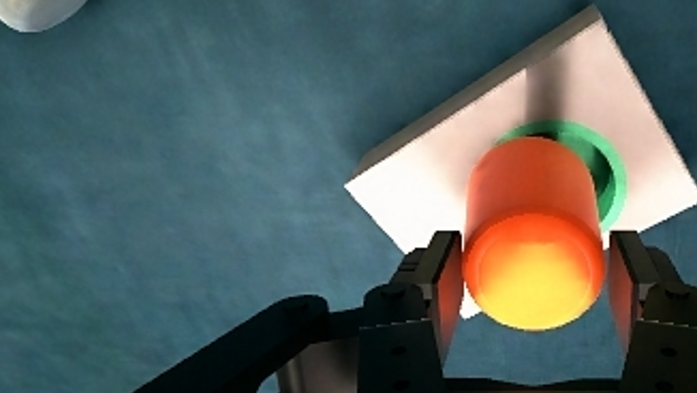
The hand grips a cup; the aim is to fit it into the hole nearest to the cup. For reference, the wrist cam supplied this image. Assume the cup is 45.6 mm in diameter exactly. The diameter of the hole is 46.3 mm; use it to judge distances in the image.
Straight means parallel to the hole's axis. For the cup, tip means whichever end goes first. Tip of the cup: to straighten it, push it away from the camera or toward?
Toward
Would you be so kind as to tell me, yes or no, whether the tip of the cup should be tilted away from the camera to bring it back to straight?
No
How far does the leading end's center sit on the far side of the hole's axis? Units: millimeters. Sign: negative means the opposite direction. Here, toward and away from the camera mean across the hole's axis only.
0
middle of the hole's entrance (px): [551, 190]
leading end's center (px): [530, 197]
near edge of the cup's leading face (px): [530, 136]
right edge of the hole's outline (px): [615, 191]
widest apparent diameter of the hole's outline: 127 px
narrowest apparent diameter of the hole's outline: 111 px
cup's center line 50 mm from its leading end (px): [528, 270]
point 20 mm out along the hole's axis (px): [552, 218]
